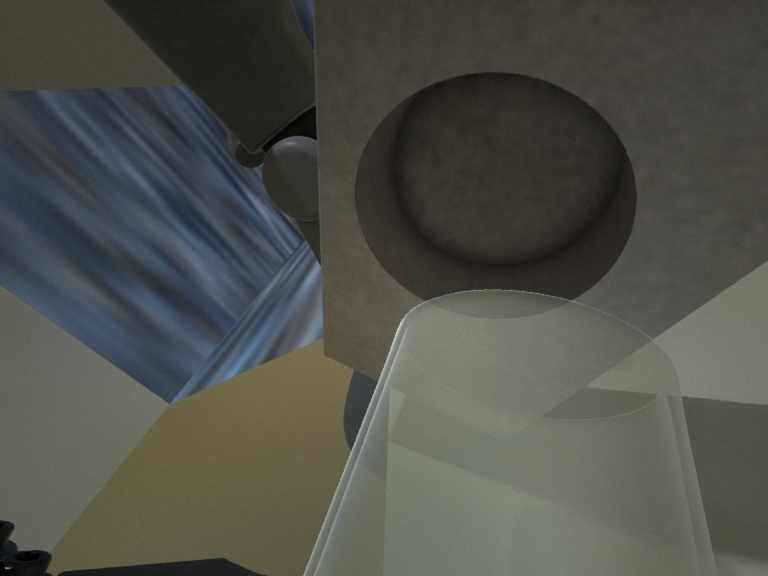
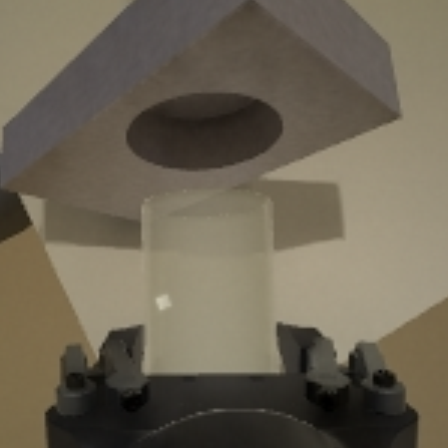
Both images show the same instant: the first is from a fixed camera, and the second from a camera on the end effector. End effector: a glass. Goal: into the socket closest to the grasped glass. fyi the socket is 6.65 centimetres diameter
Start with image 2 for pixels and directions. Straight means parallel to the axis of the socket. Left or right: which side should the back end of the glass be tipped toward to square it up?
Right

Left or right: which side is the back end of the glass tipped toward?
Left

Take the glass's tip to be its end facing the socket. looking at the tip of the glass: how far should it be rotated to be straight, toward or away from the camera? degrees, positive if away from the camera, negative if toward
+7°

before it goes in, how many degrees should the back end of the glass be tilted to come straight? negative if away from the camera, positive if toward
+7°

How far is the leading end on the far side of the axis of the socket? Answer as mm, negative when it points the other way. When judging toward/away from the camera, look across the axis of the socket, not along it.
33
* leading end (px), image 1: [512, 367]
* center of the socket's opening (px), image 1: [470, 227]
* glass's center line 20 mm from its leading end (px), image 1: [502, 447]
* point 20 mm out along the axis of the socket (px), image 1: [450, 276]
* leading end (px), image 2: [205, 204]
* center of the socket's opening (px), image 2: [203, 137]
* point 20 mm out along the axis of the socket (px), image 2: [206, 180]
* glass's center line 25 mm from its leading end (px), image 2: [207, 255]
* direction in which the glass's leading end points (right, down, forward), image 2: [-0.02, -0.99, 0.11]
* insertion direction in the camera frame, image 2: [-0.04, -0.97, 0.24]
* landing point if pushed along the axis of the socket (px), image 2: [203, 169]
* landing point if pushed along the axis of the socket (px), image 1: [520, 317]
